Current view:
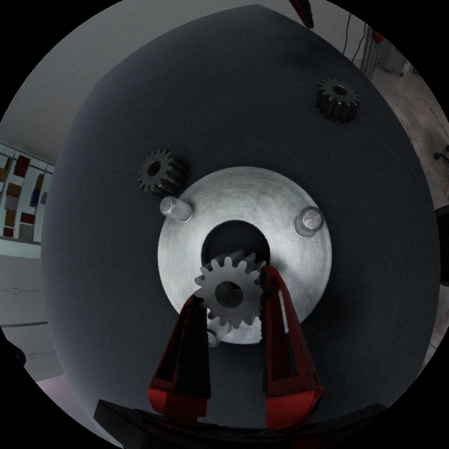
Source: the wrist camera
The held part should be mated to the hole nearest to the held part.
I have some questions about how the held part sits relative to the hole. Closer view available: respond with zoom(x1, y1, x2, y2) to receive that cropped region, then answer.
zoom(140, 160, 360, 380)
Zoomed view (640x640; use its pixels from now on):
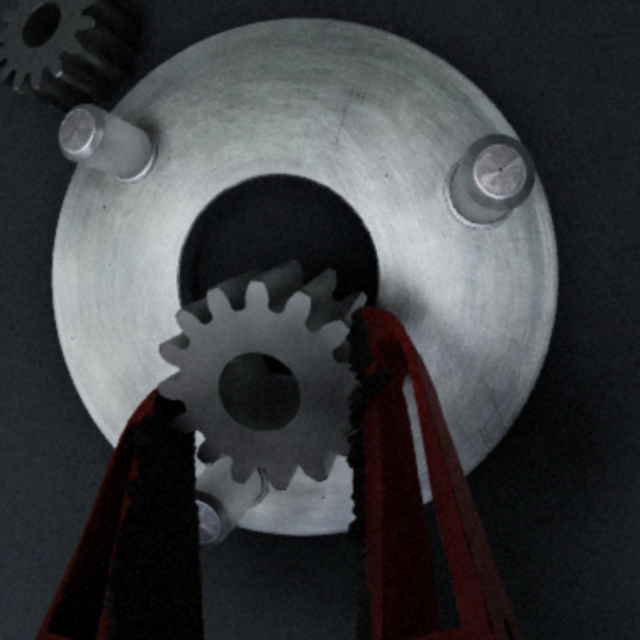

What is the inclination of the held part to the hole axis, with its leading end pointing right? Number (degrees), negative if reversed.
2

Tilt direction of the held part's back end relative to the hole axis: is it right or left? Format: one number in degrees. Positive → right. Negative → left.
-2

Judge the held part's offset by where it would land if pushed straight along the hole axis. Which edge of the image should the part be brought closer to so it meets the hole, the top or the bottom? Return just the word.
top

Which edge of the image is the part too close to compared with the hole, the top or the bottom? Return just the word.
bottom

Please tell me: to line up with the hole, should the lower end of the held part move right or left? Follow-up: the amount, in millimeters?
7 mm left

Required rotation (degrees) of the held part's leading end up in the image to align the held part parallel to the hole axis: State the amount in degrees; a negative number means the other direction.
-8

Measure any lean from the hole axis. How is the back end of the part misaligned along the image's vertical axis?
Tilted down

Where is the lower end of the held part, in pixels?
[294, 352]

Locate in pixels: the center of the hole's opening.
[272, 278]

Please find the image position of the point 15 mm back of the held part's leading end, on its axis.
[275, 374]

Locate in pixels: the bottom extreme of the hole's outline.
[272, 382]

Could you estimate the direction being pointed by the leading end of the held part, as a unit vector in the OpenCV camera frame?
[0.35, 0.02, 0.94]

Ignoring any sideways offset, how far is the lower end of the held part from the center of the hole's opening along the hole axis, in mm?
6 mm

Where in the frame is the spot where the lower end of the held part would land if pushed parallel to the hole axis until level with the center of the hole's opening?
[300, 348]

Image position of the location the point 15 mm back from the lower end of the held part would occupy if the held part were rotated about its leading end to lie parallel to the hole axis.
[277, 364]

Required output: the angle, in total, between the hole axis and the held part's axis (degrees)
8
